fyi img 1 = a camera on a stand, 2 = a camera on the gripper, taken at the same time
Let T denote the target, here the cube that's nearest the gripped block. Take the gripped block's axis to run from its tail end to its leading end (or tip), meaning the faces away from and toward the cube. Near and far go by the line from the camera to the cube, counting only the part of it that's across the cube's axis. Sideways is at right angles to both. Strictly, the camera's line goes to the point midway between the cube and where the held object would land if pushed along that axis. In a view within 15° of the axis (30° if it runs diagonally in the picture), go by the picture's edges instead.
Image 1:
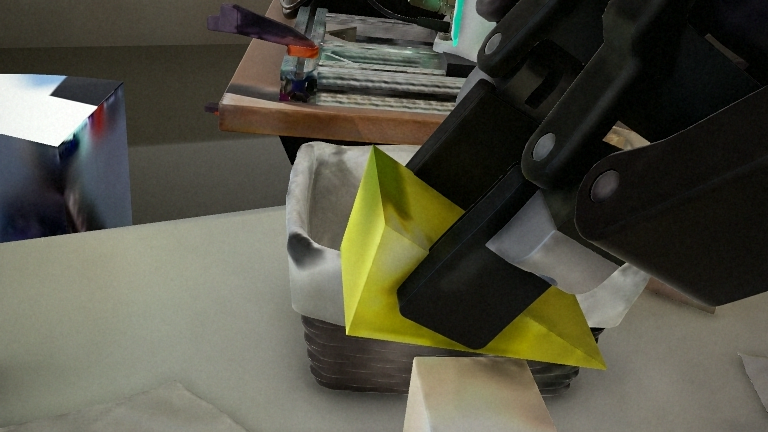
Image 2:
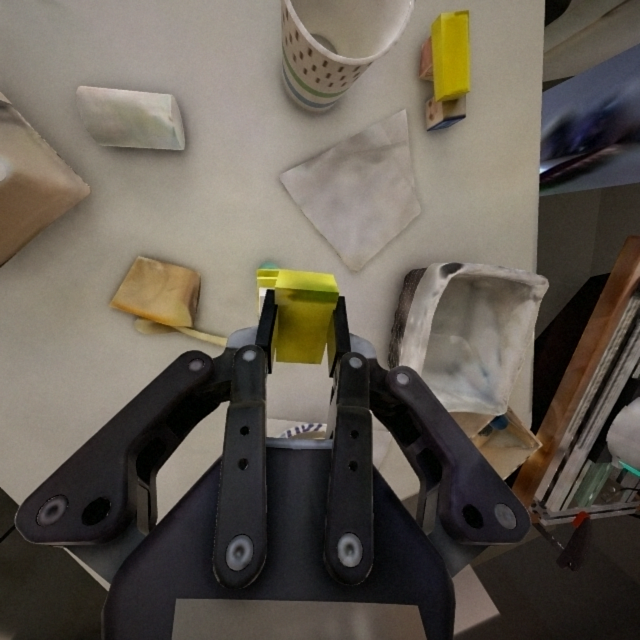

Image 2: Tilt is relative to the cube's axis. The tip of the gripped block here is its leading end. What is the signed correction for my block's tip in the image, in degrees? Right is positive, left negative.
-12°
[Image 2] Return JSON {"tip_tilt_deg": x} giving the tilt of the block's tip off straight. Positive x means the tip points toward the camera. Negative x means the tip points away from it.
{"tip_tilt_deg": 5}
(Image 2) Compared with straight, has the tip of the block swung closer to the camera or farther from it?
closer
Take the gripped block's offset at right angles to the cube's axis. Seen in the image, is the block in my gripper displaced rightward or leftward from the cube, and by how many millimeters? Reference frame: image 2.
Rightward, 11 mm
